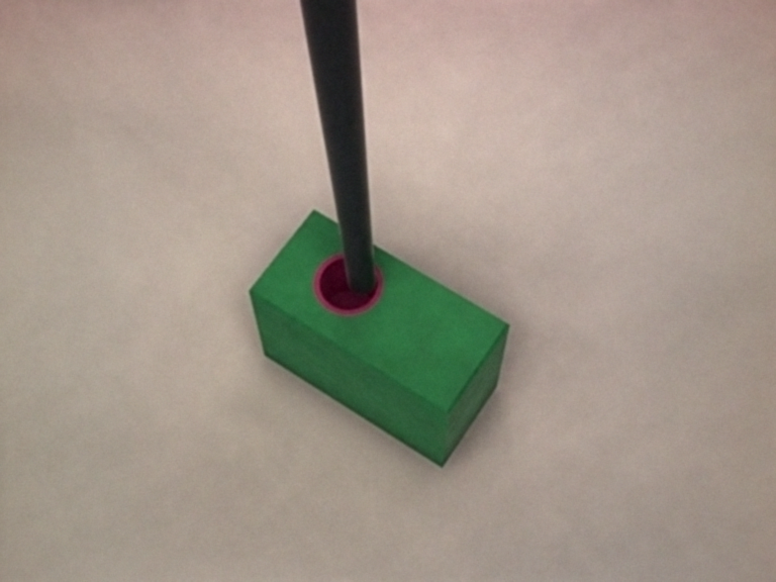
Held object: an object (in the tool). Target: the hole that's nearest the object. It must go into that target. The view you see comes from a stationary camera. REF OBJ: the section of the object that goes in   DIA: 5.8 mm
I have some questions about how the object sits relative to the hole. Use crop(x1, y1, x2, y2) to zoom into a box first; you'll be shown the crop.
crop(300, 200, 450, 350)
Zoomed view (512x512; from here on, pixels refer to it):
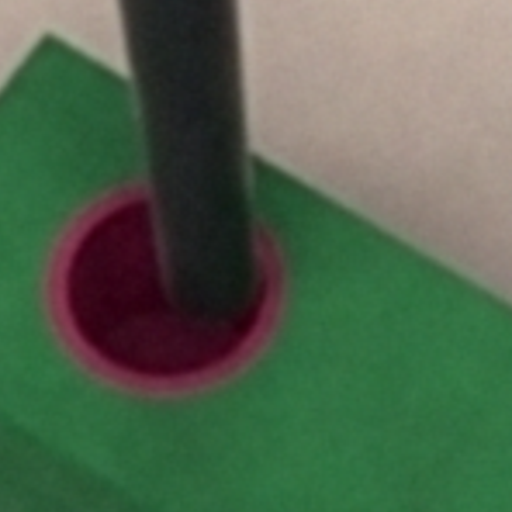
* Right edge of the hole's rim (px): (265, 279)
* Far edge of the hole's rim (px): (160, 196)
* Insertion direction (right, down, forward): [0.00, 0.44, 0.90]
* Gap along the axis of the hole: 1.1 mm
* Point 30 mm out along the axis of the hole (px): (146, 24)
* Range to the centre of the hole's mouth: 23.8 cm
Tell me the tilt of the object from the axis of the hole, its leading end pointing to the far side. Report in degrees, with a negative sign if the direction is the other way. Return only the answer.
-5
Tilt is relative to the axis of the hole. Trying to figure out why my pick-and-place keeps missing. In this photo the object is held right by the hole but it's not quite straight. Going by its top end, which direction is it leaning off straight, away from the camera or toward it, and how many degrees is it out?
Away from the camera, 5°
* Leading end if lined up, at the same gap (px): (165, 276)
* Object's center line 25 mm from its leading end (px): (183, 46)
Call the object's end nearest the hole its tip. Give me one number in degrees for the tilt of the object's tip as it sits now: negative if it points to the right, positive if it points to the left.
-2°
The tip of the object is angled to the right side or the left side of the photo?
It is angled to the right side.
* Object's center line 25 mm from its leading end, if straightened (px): (202, 78)
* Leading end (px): (213, 292)
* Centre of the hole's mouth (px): (165, 285)
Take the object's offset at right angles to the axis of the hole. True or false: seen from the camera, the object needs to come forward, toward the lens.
False
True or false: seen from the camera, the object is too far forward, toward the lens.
True
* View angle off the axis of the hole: 26 degrees
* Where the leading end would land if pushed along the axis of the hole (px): (213, 300)
